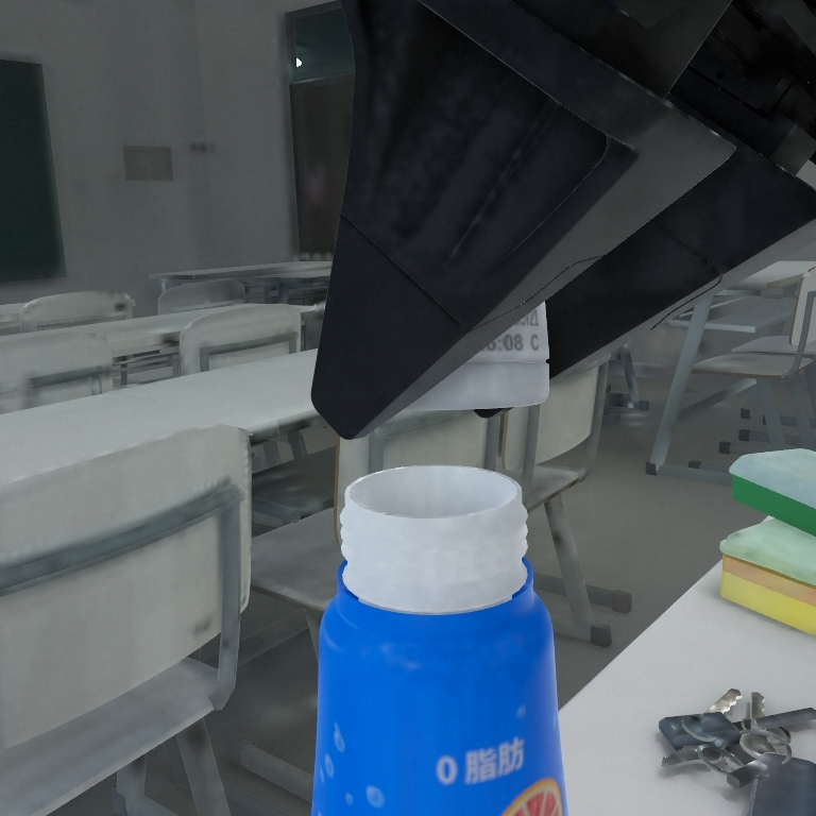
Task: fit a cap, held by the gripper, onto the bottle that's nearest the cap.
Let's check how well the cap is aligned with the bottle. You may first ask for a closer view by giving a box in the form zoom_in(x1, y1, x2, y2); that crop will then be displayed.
zoom_in(230, 240, 590, 600)
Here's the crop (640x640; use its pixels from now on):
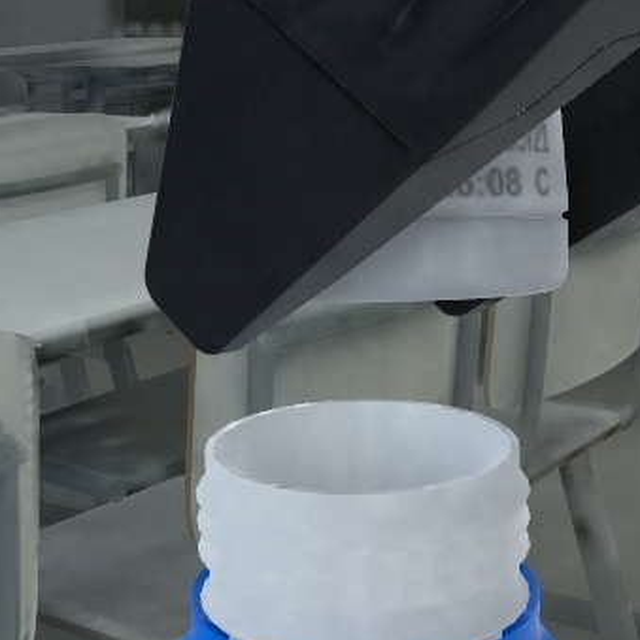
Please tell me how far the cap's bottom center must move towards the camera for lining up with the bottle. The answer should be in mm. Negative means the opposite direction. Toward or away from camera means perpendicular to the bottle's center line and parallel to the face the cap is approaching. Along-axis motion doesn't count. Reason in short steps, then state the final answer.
Bottom at (366, 290), bottle at (361, 443)
Gap along the axis ≈ 15.7 mm
Pushed straight on, it lands at (369, 436)
Its miss has a component of 7.4 px further from the camera
Scale that way ≈ 2.96 px/mm
Offset = 7.4 / 2.96 = 2.5 mm
So: 2.5
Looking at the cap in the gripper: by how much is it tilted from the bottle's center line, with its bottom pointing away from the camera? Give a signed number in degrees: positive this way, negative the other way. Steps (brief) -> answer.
Bottom at (366, 290)
10 mm back along its center line: (365, 193)
If it were straight, that would be at (365, 194)
The difference has a component of 2.5 px further from the camera
At about 1.54 px/mm, that's 2.5 / 1.54 = 1.6 mm
Its top leans asin(1.6 / 10) = 9° that way, so its bottom points nearer to the camera
So: -9
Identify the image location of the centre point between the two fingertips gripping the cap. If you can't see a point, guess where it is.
(315, 313)
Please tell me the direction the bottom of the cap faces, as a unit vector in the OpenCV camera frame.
[0.02, 1.00, 0.06]
